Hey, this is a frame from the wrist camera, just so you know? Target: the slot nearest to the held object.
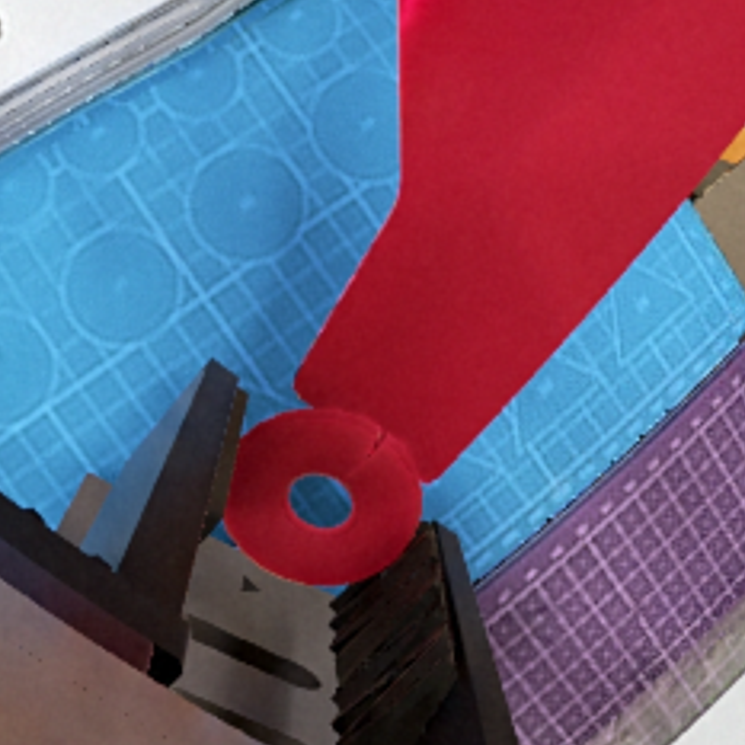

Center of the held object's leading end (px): x=273, y=575
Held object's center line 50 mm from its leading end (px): x=409, y=363
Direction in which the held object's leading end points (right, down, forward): [-0.50, 0.85, 0.14]
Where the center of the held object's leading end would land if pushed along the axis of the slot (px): x=218, y=651
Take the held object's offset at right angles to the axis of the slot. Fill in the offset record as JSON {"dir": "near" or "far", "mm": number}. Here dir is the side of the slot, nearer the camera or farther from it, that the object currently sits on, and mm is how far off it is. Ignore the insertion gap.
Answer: {"dir": "near", "mm": 4.7}
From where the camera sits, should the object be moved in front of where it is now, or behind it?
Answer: behind
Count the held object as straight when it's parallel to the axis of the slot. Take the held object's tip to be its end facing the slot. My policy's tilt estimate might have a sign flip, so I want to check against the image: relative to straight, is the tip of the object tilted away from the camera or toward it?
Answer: The tip is tilted toward the camera.
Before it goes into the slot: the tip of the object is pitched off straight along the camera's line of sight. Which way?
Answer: Toward the lens
